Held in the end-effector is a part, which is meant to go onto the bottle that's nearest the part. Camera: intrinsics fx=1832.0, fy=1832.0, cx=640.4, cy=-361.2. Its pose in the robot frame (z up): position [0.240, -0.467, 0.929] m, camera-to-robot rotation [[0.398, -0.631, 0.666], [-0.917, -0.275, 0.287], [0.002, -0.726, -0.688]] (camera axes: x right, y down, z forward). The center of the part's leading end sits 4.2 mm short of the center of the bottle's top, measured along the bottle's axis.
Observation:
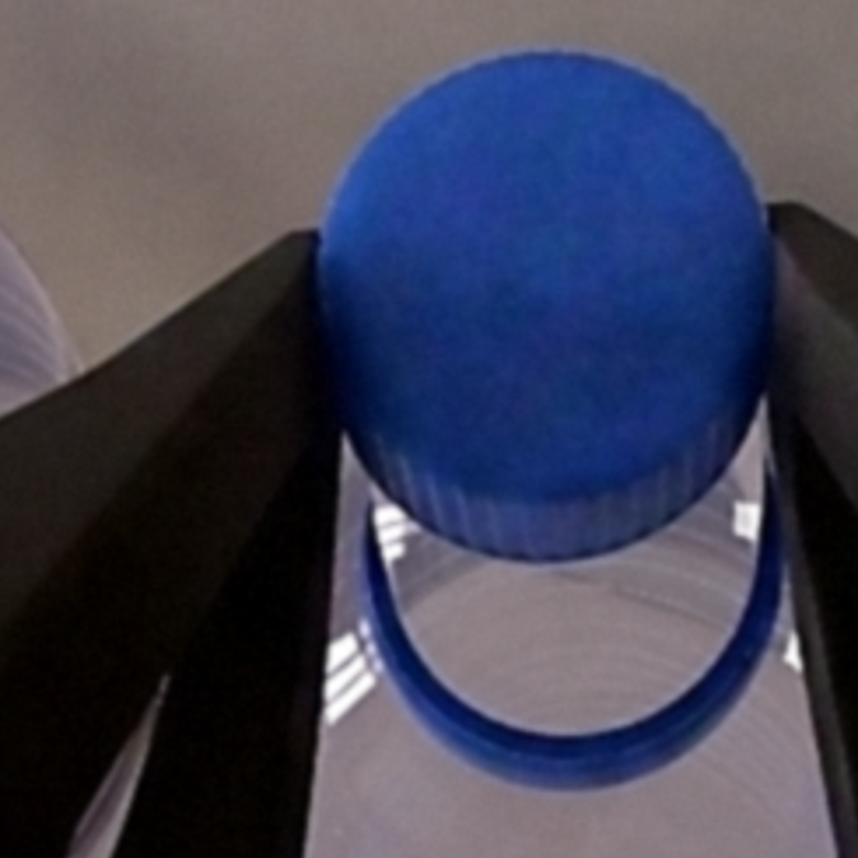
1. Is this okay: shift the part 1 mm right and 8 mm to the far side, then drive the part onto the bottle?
No. That move goes the wrong way. Swing the part's rear end 7 degrees to the far side, pivoting on its lower end. Shift the part 1 mm right and 8 mm to the near side. Then guide it straight on.

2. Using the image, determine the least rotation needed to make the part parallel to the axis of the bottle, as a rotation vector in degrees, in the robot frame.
[-3, 6, 0]

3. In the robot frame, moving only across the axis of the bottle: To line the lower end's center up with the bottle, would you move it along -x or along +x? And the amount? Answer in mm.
-x, 6 mm

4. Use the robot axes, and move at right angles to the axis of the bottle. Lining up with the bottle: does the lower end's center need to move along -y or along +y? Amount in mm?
-y, 4 mm
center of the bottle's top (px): [568, 464]
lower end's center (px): [550, 324]
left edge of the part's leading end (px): [327, 345]
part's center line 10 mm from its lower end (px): [545, 270]
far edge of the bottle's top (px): [556, 279]
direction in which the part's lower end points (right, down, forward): [-0.01, 0.63, 0.77]
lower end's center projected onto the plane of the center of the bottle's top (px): [552, 353]
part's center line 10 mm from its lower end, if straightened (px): [545, 250]
